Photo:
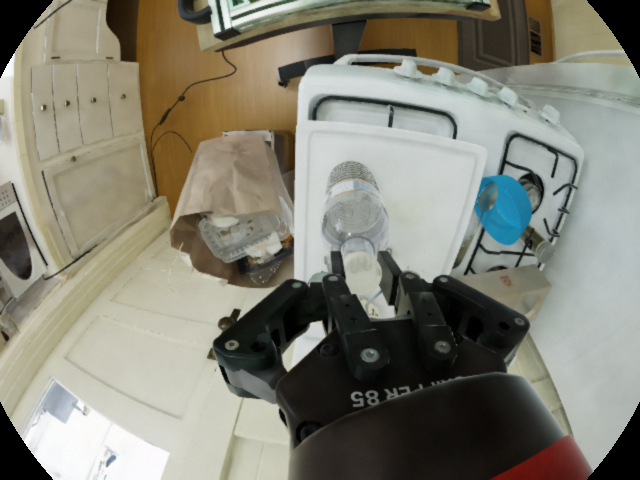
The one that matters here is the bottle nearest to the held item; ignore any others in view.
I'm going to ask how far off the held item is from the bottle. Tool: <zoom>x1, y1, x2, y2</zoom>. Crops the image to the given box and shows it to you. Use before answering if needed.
<zoom>310, 210, 410, 310</zoom>
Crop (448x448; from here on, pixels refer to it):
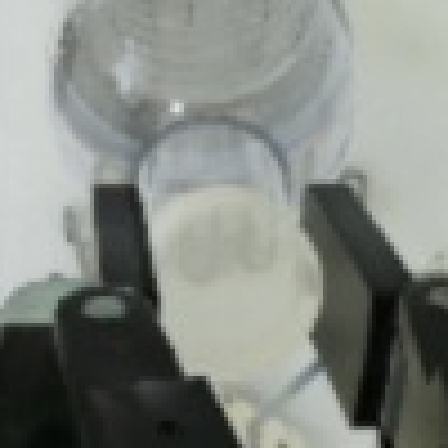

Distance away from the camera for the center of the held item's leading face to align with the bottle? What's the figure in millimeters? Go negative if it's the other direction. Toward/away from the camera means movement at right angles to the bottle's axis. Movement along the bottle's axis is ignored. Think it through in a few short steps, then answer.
Leading end at (219, 273), bottle at (212, 225)
Gap along the axis ≈ 12.4 mm
Pushed straight on, it lands at (216, 226)
Its miss has a component of 1.3 px away from the camera
Scale that way ≈ 5.0 px/mm
Offset = 1.3 / 5.0 = 0.3 mm
So: -0.3

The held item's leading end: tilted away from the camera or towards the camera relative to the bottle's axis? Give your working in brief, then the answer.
Leading end at (219, 273)
10 mm back along its center line: (230, 289)
If it were straight, that would be at (222, 314)
The difference has a component of 20.8 px towards the camera
At about 5.28 px/mm, that's 20.8 / 5.28 = 3.9 mm
Its tail end leans asin(3.9 / 10) = 23° that way, so its leading end points away from the camera
So: away

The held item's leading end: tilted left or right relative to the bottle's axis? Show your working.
Leading end at (219, 273)
10 mm back along its center line: (230, 289)
If it were straight, that would be at (222, 314)
The difference has a component of 10.0 px right
At about 6.84 px/mm, that's 10.0 / 6.84 = 1.5 mm
Its tail end leans asin(1.5 / 10) = 9° that way, so its leading end points left
So: left
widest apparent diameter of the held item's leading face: 179 px
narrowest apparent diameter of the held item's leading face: 169 px
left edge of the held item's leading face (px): (130, 282)
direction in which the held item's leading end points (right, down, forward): [-0.01, -0.11, 0.99]
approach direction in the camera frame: [0.09, -0.51, 0.86]
